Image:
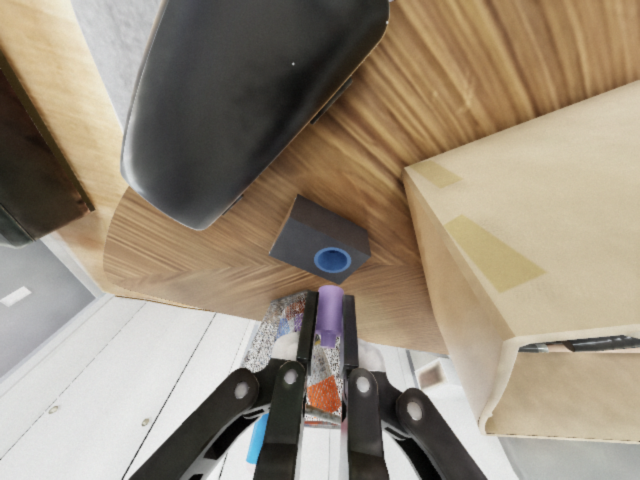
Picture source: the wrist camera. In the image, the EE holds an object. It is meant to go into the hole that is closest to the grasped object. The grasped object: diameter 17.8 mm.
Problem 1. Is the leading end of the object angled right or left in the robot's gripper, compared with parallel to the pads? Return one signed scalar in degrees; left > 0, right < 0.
0
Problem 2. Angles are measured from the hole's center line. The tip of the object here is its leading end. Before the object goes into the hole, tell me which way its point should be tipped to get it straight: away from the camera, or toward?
Away
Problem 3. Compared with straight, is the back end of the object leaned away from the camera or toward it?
Away from the camera
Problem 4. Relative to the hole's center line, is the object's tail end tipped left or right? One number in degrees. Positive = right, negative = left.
-1
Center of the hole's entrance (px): (332, 260)
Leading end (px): (331, 290)
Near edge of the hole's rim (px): (332, 250)
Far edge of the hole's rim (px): (332, 270)
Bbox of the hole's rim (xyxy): [317, 250, 347, 270]
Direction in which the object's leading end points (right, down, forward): [0.10, -0.78, 0.62]
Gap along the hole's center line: 24 mm
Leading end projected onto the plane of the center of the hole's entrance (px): (332, 262)
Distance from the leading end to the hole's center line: 2 mm
